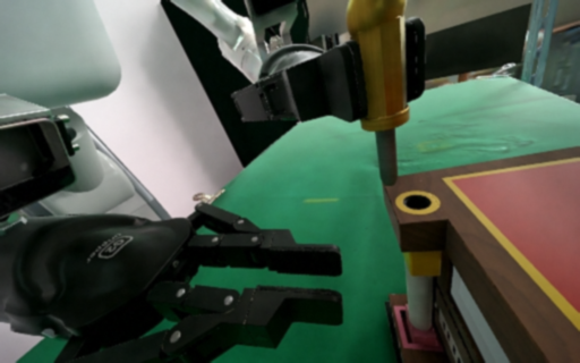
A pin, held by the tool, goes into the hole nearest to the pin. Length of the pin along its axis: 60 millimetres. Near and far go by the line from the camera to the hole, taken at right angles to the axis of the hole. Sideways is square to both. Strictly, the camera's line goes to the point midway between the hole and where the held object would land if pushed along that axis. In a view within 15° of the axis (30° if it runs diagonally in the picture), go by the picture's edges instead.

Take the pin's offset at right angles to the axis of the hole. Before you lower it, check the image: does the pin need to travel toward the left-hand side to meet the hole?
No
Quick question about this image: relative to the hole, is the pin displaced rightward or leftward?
It's displaced leftward.
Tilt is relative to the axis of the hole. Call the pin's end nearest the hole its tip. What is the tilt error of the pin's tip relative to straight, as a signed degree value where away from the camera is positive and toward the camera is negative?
+1.5°
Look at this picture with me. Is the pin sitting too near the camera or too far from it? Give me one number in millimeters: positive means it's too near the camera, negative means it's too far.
-6 mm
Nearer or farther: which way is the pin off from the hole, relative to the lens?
Farther
